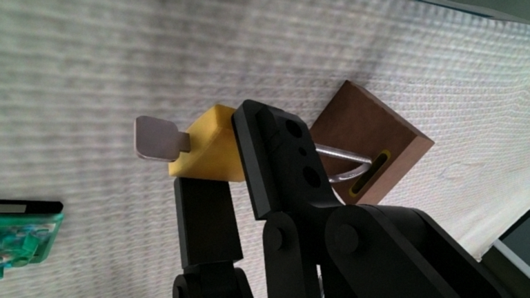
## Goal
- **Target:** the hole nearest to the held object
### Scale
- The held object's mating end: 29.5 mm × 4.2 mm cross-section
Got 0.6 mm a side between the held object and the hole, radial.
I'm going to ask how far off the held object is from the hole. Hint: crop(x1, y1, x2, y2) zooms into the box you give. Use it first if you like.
crop(170, 38, 430, 298)
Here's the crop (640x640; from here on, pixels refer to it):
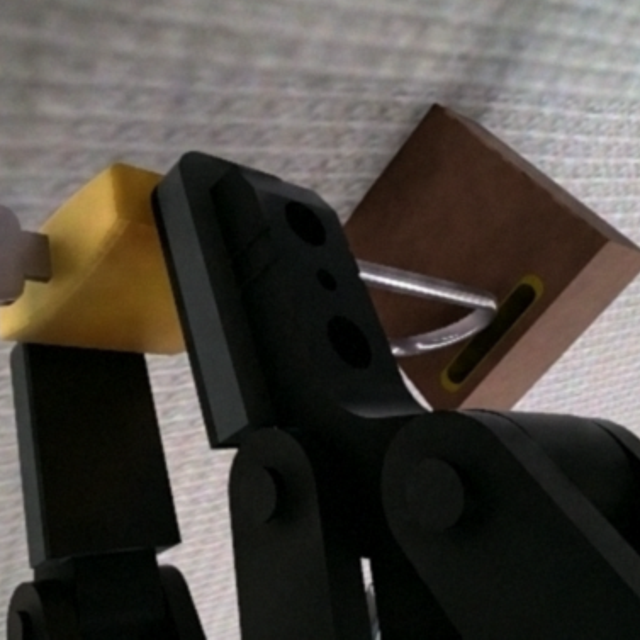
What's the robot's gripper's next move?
Roll the held object 23.2 degrees counterclockwise, as seen from its rear end. Then guide it straight in.
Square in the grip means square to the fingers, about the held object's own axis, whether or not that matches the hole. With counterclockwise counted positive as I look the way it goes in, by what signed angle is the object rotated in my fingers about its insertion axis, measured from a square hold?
-4.8°
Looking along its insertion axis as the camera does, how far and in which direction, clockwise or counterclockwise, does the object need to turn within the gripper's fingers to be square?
It needs to turn 4.8° counterclockwise in the fingers.
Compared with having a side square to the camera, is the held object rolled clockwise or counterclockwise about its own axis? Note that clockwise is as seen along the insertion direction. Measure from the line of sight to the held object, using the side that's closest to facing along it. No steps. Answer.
Counterclockwise
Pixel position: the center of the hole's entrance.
[489, 335]
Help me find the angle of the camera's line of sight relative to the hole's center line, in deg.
32.1 degrees
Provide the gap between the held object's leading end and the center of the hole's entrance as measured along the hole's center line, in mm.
9.1 mm
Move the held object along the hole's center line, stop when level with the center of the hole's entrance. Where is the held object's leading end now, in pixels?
[490, 334]
